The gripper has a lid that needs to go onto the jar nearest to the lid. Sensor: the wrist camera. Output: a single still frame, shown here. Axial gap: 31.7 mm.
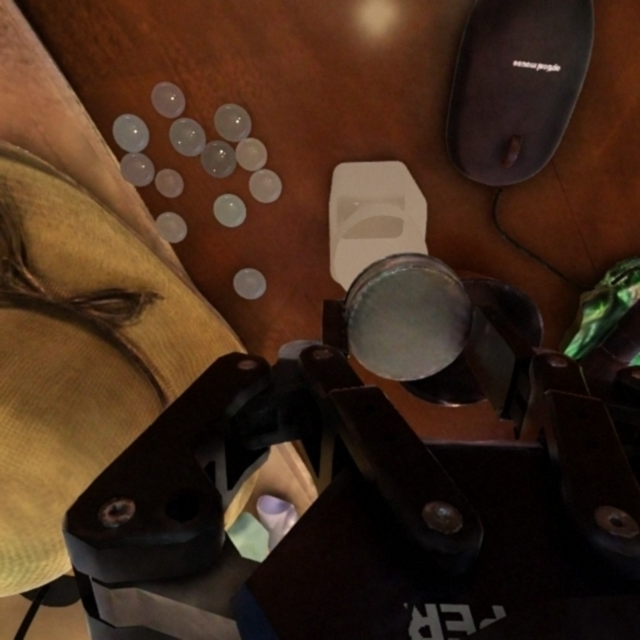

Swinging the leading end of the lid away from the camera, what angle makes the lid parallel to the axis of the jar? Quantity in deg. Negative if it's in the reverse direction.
-2.4

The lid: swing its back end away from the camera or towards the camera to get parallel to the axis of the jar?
Away

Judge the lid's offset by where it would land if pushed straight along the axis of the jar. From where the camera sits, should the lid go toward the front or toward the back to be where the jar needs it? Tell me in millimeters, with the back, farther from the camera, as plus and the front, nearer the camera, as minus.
-7.5 mm

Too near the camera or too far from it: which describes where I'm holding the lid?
Too far from it.

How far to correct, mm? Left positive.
4.3 mm

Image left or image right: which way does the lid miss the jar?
Image right

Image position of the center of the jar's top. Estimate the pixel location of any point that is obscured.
[380, 261]

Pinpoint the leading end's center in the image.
[403, 312]

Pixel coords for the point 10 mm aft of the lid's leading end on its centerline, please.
[408, 325]

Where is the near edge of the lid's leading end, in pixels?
[391, 254]

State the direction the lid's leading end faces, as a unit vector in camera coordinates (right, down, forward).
[-0.01, -0.43, 0.90]

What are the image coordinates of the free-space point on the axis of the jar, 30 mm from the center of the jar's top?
[386, 294]

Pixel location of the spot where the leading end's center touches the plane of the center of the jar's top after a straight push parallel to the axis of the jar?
[394, 276]

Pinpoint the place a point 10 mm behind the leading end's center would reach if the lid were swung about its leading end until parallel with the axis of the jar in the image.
[407, 326]
